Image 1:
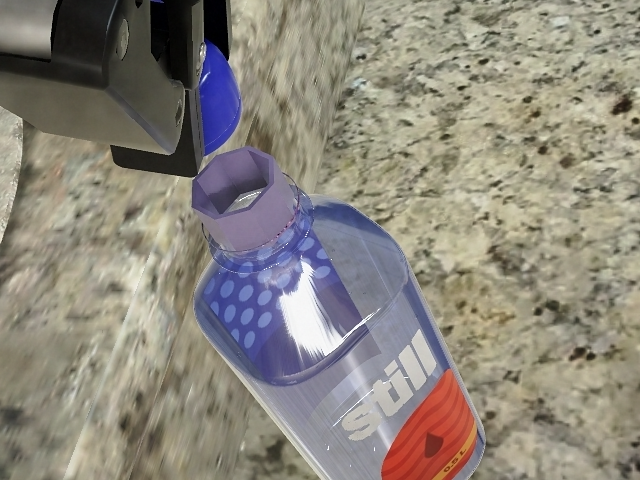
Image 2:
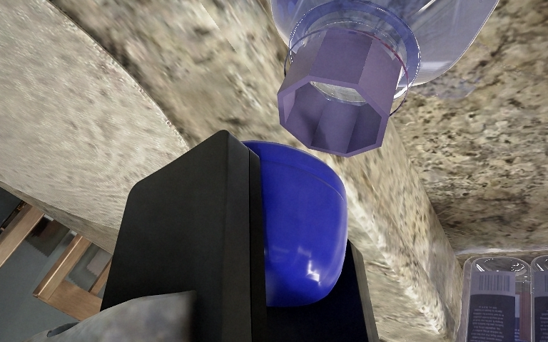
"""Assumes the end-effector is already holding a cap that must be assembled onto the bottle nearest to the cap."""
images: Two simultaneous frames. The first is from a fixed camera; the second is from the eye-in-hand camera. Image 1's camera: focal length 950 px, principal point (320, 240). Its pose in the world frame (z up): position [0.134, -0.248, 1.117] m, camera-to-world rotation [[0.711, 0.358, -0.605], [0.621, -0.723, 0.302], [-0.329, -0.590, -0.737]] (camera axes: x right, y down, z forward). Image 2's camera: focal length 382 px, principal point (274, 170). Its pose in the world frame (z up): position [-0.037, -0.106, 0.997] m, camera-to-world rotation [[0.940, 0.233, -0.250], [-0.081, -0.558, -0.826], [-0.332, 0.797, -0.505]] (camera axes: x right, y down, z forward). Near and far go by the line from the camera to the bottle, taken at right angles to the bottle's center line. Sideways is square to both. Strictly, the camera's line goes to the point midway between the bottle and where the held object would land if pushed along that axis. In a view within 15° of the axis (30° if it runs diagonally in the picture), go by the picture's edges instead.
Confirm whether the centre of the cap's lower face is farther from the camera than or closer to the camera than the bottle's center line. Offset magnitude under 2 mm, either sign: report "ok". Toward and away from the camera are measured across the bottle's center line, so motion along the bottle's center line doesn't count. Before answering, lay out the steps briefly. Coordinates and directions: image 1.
Image 1: leading end at (186, 118), bottle at (232, 181)
Image 2: leading end at (267, 185), bottle at (329, 120)
Let g be the gap along the axis, d the offset away from image 1's camera, and s the offset to the right in image 1
s ≈ -1.3 mm
In image 1 it looks 20.6 mm out along the axis: 0.75 g + 0.67 d = 20.6
In image 2 it looks -7.3 mm across the axis (right is positive): -0.98 d + 0.21 s = -7.3
Solving: g = 21.1 mm, d = 7.2 mm
So: Farther
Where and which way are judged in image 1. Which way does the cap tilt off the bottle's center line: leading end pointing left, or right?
Left
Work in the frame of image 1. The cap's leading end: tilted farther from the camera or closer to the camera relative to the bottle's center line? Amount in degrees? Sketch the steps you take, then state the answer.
Leading end at (186, 118)
10 mm back along its center line: (175, 94)
If it were straight, that would be at (170, 92)
The difference has a component of 4.3 px closer to the camera
At about 2.29 px/mm, that's 4.3 / 2.29 = 1.9 mm
Its rear end leans asin(1.9 / 10) = 11° that way, so its leading end points farther from the camera
So: Farther, 11 deg
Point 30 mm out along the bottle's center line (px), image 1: (185, 106)
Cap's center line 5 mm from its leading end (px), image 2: (263, 207)
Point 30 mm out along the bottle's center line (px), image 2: (288, 237)
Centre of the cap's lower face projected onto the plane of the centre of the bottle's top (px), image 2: (299, 109)
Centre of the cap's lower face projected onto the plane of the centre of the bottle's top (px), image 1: (219, 169)
